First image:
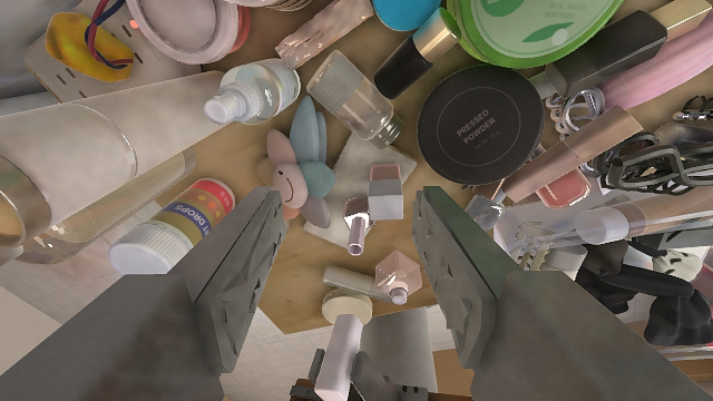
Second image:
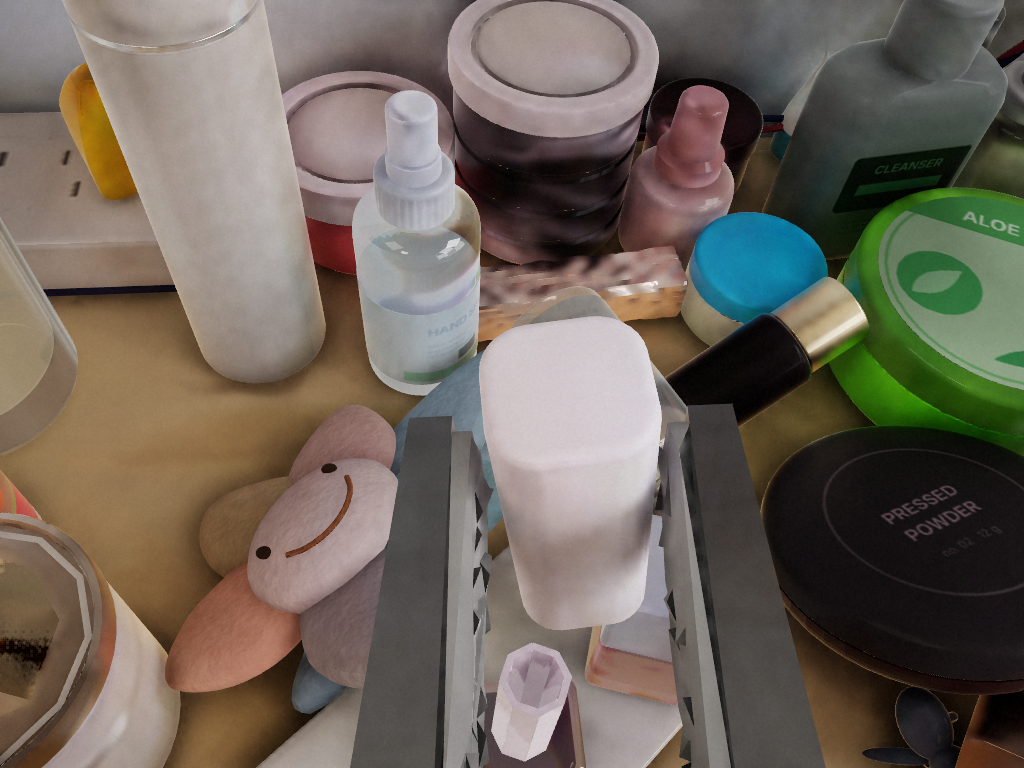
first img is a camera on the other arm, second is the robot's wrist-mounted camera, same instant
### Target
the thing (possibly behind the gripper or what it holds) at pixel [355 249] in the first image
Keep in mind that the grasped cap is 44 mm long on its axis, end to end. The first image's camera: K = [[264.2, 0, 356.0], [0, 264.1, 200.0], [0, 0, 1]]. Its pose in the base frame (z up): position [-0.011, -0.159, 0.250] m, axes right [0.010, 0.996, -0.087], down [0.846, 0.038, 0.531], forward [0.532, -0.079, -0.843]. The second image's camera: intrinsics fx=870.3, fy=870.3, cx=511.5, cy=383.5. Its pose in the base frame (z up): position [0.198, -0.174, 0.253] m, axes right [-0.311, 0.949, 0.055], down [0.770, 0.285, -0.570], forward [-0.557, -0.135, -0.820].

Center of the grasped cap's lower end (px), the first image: (349, 321)
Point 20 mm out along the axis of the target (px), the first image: (353, 266)
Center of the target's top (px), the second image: (535, 678)
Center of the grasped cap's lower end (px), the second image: (579, 568)
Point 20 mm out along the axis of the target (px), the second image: (544, 645)
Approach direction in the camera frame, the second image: [-0.05, 0.57, 0.82]
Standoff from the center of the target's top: 64.6 mm
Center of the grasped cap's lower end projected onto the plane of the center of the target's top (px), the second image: (540, 701)
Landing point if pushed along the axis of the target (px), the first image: (357, 253)
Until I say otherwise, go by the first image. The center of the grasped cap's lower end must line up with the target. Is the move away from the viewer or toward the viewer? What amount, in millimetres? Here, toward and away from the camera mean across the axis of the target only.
Toward, 3.6 mm
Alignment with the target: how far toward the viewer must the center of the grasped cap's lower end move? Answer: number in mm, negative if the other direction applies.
3.6
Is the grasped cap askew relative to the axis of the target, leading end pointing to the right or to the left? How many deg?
Right, 7°
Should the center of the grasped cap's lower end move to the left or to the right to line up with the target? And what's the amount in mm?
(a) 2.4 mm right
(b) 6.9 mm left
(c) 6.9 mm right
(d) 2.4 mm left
d
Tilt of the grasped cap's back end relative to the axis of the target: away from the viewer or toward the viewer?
Away
